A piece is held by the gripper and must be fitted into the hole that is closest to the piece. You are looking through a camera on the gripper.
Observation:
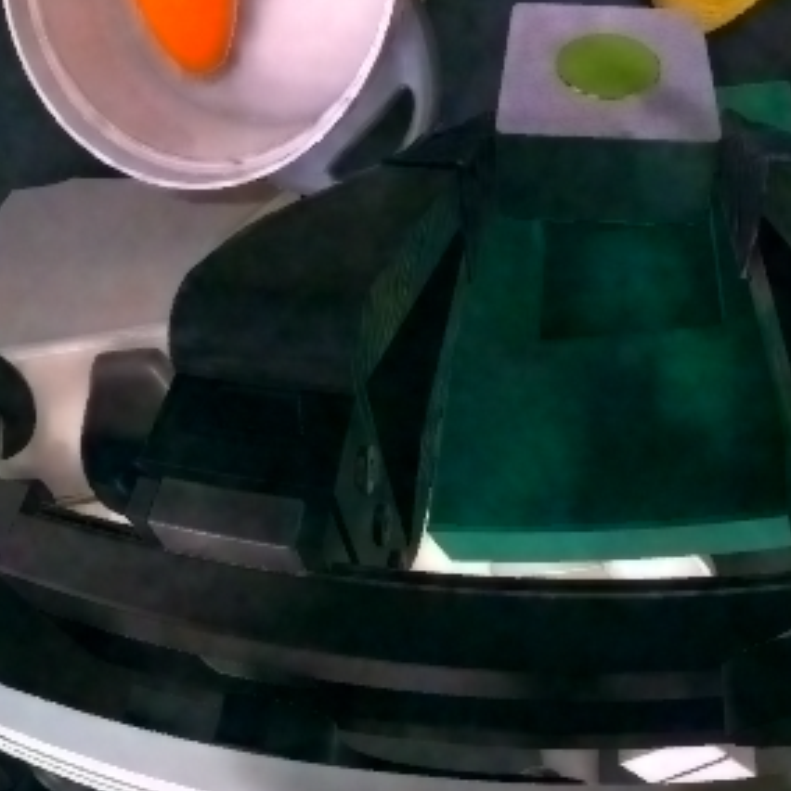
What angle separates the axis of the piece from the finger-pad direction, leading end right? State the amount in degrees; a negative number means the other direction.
0
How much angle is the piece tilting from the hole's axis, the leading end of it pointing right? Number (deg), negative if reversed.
-11
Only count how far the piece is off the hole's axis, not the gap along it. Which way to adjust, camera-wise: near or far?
Near.
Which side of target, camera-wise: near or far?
Far.
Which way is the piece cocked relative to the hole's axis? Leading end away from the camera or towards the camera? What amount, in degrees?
4° away
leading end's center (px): (601, 150)
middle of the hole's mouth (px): (622, 256)
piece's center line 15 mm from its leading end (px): (606, 91)
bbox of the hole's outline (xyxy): [524, 180, 726, 341]
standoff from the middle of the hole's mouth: 18.7 mm
